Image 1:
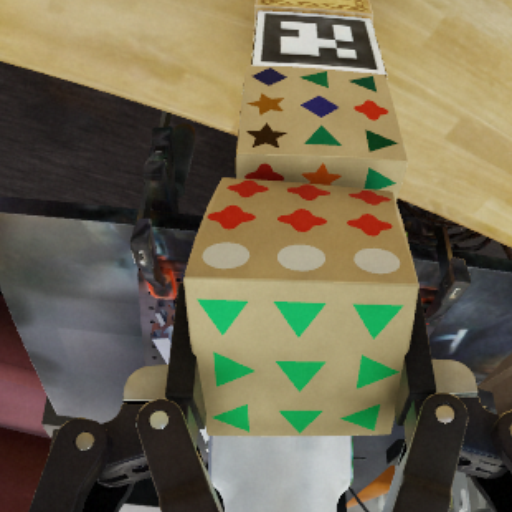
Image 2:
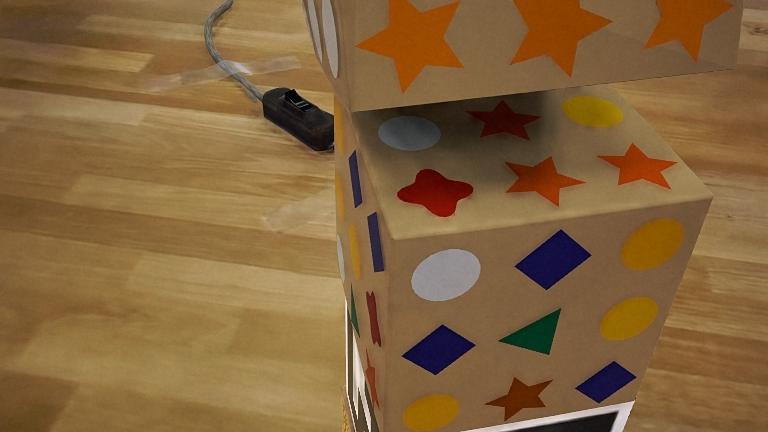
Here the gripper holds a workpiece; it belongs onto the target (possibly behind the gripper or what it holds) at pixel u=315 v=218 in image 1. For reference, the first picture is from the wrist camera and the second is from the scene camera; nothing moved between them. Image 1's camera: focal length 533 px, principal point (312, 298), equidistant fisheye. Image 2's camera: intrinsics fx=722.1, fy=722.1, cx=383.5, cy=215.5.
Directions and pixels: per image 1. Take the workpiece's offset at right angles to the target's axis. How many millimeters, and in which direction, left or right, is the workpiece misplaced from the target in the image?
6 mm, left
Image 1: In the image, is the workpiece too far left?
Yes
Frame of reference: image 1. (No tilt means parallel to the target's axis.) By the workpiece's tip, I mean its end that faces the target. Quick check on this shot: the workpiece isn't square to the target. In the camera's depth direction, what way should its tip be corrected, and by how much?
Toward the camera, 19.1°
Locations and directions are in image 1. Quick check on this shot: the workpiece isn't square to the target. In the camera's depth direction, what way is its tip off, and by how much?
Away from the camera, 19.1°
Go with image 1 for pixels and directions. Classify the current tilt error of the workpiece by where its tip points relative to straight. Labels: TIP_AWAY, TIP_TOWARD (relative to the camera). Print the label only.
TIP_AWAY
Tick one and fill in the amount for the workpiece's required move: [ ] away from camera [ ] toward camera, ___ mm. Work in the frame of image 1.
Toward camera, 3 mm
